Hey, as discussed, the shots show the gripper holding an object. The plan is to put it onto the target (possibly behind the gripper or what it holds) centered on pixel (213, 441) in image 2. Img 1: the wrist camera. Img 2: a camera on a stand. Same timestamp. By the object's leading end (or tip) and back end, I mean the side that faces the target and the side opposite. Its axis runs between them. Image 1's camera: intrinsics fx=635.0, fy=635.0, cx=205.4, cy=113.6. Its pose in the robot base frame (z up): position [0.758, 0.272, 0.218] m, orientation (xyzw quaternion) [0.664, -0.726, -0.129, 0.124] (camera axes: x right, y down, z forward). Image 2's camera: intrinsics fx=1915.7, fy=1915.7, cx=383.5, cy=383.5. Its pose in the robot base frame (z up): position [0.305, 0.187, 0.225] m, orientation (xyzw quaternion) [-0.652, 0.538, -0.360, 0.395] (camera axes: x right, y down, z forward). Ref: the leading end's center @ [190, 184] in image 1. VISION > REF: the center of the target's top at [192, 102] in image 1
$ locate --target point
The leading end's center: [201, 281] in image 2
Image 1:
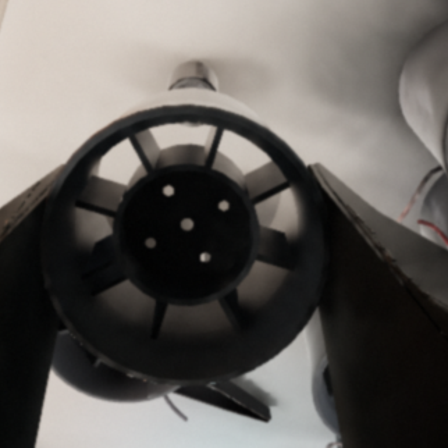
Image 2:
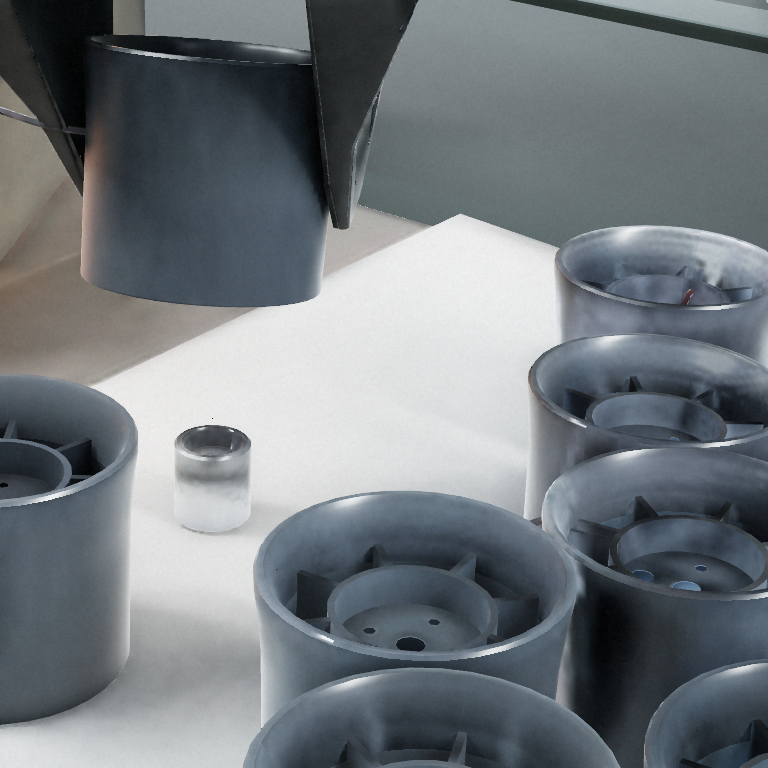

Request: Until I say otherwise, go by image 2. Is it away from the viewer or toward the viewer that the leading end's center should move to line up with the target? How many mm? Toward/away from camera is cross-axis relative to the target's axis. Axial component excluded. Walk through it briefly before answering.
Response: Image 2: leading end at [201, 281], target at [213, 441]
Image 1: leading end at [190, 184], target at [192, 102]
Let g be the gap along the axis, d the offset away from image 2's camera, and s the offset to the right in image 2
s ≈ -2.8 mm
In image 2 it looks 34.7 mm out along the axis: 0.89 g + 0.46 d = 34.7
In image 1 it looks 21.9 mm out along the axis: 0.33 g - 0.88 d - 0.34 s = 21.9
Solving: g = 43.0 mm, d = -7.7 mm
Answer: away, 7.7 mm
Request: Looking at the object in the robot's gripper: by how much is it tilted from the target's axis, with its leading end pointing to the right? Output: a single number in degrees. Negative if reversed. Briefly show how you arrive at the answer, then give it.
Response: Leading end at [201, 281]
50 mm back along its center line: [217, 49]
If it were straight, that would be at [202, 57]
The difference has a component of 15.6 px to the right
At about 4.8 px/mm, that's 15.6 / 4.8 = 3.2 mm
Its back end leans asin(3.2 / 50) = 4° that way, so its leading end points to the left
Answer: -4
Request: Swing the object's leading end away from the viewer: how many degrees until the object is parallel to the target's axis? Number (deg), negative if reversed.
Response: 11
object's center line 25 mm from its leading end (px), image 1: [188, 211]
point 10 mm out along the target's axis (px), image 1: [191, 113]
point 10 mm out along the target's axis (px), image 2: [213, 402]
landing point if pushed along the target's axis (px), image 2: [200, 456]
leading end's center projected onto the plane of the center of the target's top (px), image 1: [191, 125]
